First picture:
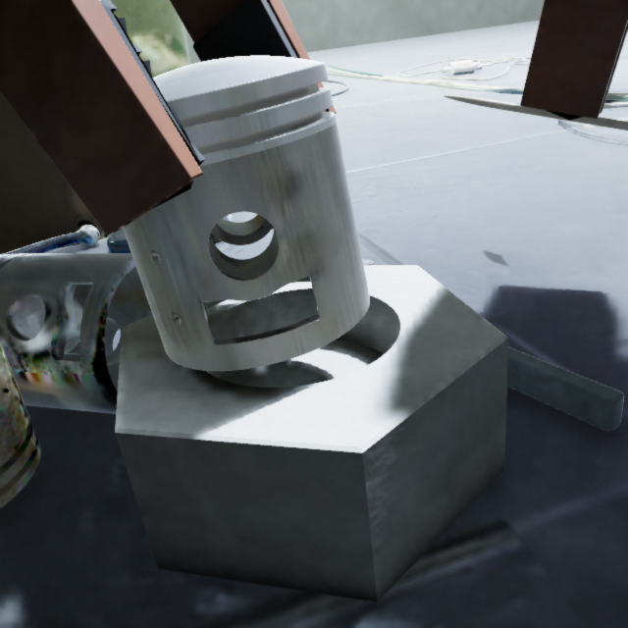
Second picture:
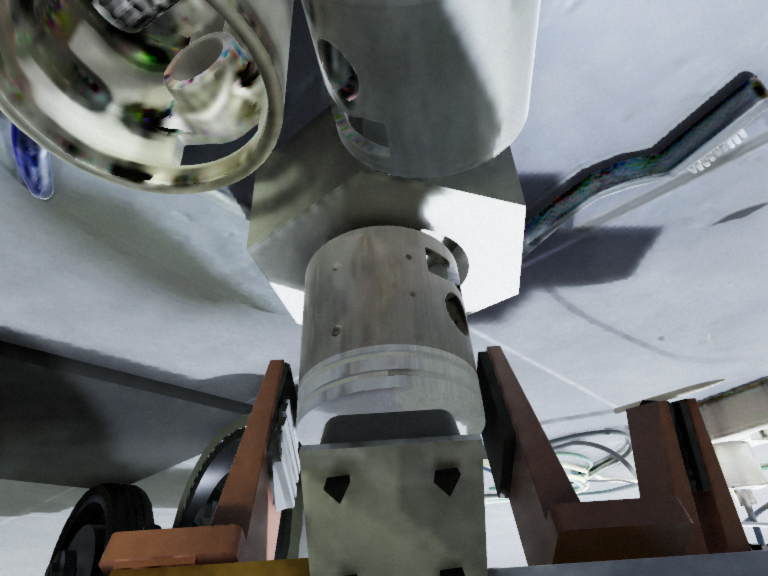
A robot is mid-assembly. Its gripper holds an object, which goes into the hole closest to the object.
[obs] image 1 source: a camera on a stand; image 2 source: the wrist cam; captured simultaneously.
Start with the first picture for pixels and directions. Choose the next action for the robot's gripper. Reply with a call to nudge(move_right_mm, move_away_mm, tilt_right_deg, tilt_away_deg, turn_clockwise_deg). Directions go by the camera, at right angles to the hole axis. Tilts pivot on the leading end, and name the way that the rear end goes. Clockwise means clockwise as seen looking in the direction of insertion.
nudge(7.5, 1.6, 5, -3, 0)
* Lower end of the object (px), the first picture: (267, 318)
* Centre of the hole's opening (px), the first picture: (296, 330)
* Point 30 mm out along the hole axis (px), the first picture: (282, 228)
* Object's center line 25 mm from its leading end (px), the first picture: (244, 231)
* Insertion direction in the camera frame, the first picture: [0.11, 0.89, 0.43]
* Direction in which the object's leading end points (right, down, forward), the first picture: [0.21, 0.90, 0.38]
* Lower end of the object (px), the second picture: (381, 280)
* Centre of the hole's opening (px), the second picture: (394, 274)
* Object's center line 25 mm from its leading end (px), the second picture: (385, 335)
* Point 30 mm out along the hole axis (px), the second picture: (399, 343)
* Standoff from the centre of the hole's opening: 5.9 mm
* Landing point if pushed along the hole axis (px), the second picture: (381, 267)
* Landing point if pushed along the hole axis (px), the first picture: (270, 337)

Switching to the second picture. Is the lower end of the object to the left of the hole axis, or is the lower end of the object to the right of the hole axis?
Left

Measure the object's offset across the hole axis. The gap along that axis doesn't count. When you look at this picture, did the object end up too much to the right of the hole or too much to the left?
left
